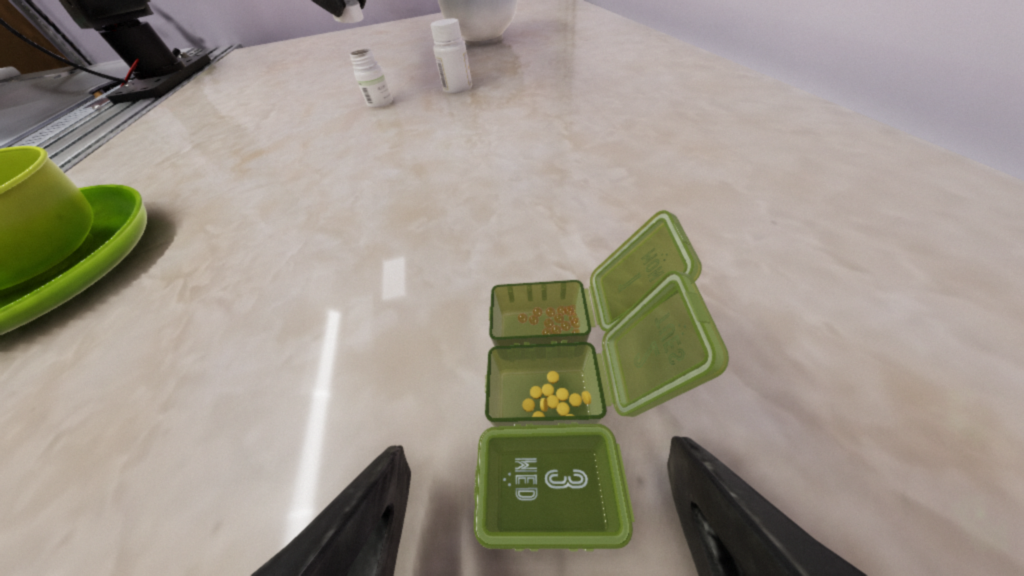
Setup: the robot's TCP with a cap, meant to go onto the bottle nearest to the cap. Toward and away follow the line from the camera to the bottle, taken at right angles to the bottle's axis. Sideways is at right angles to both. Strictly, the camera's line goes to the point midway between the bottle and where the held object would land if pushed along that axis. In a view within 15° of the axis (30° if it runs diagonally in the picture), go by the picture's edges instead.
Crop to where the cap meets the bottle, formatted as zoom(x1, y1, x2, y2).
zoom(310, 0, 410, 100)
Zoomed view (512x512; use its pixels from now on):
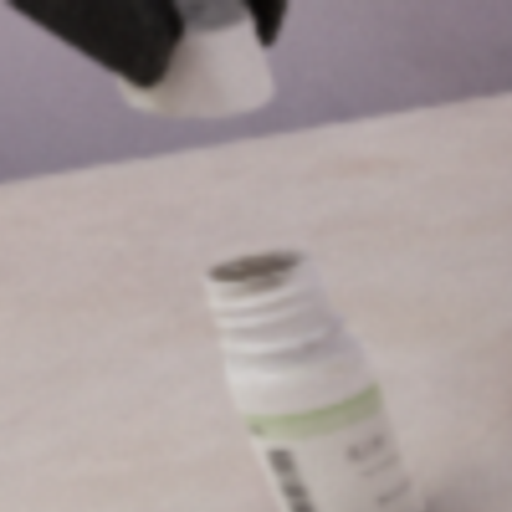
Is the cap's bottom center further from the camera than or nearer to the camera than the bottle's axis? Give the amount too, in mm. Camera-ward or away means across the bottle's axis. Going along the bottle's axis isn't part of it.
Unclear from this view: somewhere between 15.0 mm nearer and 3.0 mm further. A closer look or another angle would help.
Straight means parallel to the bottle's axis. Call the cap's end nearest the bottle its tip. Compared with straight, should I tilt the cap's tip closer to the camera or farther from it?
Closer to the camera.
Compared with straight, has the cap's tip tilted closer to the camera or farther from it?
Farther from the camera.
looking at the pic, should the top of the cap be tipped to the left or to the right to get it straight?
left
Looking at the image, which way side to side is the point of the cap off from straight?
Left
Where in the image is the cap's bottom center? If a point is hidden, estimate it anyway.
[199, 93]
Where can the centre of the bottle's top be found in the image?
[257, 265]
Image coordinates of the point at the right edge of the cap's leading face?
[273, 89]
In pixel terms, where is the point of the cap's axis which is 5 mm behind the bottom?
[189, 58]
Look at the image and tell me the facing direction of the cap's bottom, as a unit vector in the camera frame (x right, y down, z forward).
[-0.06, 0.55, 0.83]
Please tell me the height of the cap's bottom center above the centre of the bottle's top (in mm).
26.0
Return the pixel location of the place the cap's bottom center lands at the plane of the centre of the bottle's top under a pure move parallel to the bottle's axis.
[267, 266]
